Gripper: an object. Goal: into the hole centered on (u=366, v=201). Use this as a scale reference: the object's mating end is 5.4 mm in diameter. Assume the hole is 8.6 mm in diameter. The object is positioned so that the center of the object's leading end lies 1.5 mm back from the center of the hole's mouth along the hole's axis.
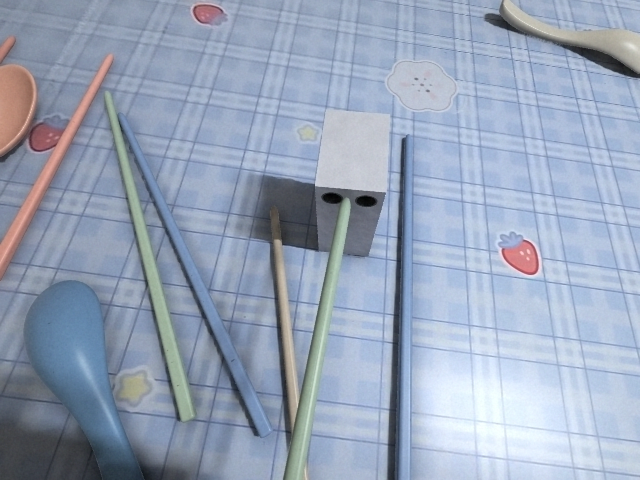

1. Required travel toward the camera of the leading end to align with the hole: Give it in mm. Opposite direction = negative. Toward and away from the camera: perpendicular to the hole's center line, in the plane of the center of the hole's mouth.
-4.4

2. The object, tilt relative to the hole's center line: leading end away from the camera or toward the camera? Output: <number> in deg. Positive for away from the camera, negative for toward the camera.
1

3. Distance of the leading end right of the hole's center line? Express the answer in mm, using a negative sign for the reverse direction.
-8.8

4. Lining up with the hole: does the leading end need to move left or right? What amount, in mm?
Right, 8.8 mm

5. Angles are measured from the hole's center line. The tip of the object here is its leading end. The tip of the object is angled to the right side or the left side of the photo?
It is angled to the right side.

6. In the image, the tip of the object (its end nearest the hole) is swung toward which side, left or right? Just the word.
right

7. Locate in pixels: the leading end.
(346, 197)

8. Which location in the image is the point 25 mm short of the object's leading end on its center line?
(337, 248)

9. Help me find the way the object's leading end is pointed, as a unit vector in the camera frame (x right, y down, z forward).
[0.19, -0.89, 0.42]

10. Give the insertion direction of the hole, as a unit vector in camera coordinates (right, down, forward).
[0.12, -0.91, 0.41]

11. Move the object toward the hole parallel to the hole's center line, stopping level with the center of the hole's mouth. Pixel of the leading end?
(347, 194)

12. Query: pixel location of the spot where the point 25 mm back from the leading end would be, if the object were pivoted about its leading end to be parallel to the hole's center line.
(341, 249)
